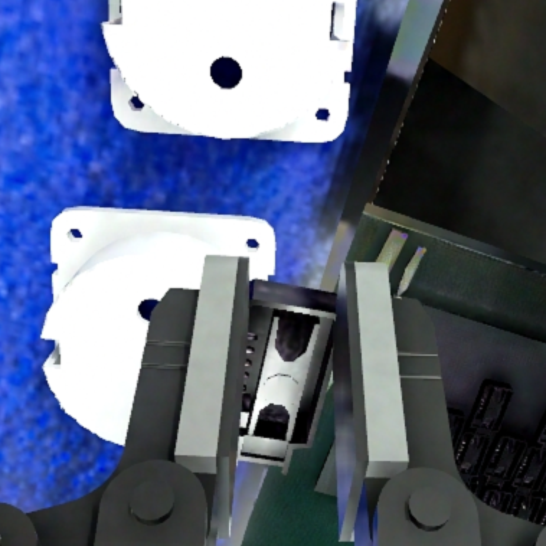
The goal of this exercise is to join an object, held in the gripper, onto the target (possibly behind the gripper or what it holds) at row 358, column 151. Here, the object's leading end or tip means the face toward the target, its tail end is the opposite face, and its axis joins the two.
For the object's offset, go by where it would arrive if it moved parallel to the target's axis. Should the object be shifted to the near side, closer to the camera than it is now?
No

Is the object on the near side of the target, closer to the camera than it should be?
Yes

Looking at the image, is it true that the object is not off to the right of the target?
No

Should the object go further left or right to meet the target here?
left

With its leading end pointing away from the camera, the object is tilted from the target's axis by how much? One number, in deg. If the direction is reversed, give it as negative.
-6

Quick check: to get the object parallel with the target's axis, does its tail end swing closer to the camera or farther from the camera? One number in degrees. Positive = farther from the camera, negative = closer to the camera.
-6

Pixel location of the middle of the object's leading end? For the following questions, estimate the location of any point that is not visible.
(276, 365)

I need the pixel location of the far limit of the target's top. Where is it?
(136, 451)

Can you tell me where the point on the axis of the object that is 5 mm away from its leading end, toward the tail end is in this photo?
(276, 381)

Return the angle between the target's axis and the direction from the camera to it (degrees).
28

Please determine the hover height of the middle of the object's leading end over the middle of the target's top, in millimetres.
7.6

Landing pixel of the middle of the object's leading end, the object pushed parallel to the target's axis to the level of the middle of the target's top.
(277, 346)

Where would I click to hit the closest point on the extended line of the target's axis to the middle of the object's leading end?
(145, 377)

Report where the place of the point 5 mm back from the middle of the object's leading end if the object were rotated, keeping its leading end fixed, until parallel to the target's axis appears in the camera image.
(276, 378)

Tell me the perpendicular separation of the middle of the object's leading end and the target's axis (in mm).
23.9
